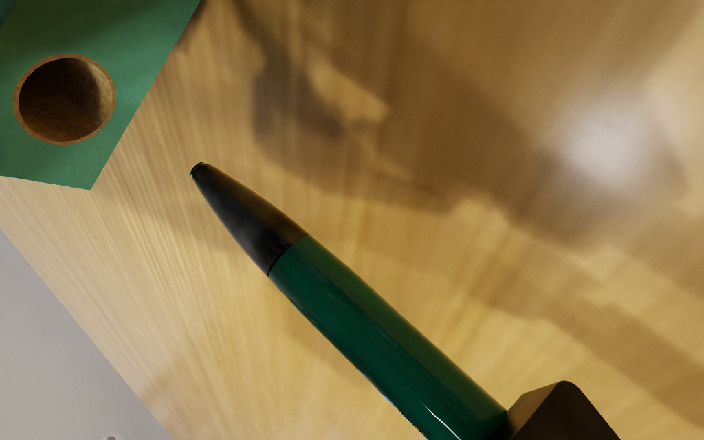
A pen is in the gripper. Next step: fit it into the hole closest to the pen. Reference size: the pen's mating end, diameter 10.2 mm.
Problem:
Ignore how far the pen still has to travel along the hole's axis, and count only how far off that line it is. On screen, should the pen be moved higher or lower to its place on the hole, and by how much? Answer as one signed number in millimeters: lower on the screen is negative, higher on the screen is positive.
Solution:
-3 mm
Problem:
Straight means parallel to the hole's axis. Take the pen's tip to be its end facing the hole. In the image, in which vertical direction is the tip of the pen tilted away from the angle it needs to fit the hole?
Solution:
Up
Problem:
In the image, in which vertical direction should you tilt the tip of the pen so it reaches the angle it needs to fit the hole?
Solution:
Down
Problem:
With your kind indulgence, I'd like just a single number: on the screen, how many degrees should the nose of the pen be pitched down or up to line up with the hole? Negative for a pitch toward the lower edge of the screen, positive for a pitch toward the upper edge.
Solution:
-9°
